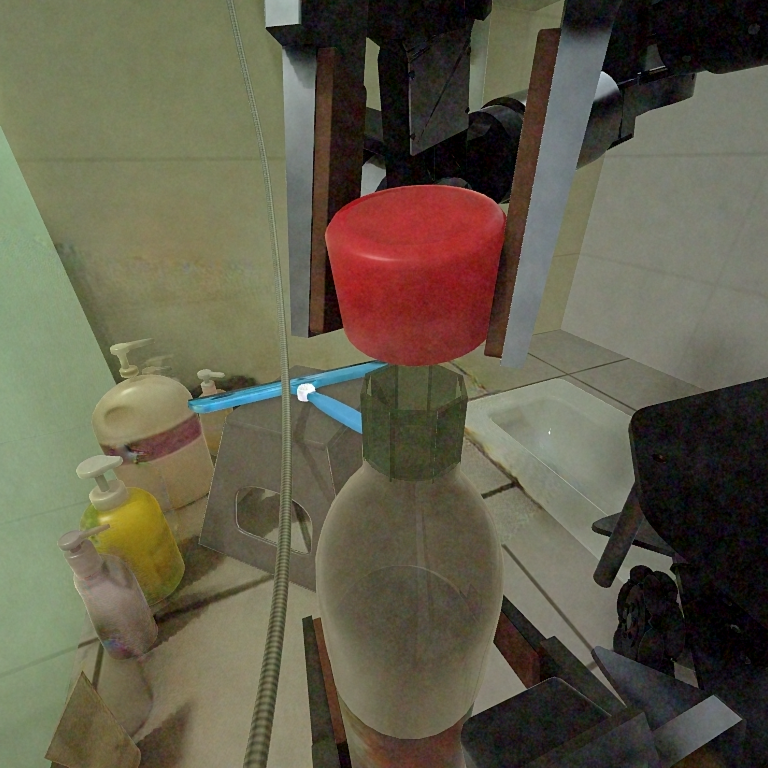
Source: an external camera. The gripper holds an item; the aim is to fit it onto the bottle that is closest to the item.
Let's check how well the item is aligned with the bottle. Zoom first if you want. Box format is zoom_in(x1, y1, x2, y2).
zoom_in(220, 170, 550, 500)
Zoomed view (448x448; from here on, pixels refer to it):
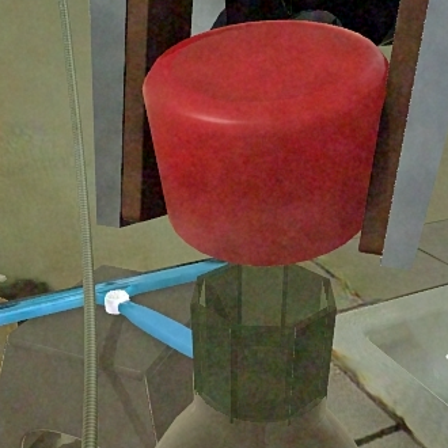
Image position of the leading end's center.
[267, 206]
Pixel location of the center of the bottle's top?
[262, 290]
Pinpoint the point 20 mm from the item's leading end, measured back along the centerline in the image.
[264, 81]
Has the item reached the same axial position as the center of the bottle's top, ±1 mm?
No
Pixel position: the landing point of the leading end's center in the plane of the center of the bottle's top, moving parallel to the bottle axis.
[264, 292]
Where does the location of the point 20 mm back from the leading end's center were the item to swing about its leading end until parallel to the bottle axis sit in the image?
[273, 68]
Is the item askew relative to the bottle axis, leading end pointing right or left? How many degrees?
Right, 3°
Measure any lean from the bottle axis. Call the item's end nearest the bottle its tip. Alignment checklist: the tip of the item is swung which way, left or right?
right
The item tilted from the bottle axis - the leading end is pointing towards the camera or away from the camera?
Away
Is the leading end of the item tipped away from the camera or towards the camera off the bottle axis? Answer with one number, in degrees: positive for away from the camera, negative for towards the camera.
17
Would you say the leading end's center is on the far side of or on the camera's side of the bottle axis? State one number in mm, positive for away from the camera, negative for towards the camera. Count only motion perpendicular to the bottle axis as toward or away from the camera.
-0.7
